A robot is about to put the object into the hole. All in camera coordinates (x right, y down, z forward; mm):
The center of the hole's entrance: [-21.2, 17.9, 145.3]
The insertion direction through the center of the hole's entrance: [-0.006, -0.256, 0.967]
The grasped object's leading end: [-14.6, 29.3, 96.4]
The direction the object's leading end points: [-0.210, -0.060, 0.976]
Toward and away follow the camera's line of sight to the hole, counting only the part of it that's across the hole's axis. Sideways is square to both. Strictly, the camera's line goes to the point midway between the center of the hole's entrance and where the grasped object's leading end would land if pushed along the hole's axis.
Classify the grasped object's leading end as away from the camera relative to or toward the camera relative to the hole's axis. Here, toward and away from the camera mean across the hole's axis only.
toward
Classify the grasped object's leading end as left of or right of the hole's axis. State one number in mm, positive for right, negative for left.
5.5
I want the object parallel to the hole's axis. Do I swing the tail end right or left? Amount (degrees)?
left, 8 degrees
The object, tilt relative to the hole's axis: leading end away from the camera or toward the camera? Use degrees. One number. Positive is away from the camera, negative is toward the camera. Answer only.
14
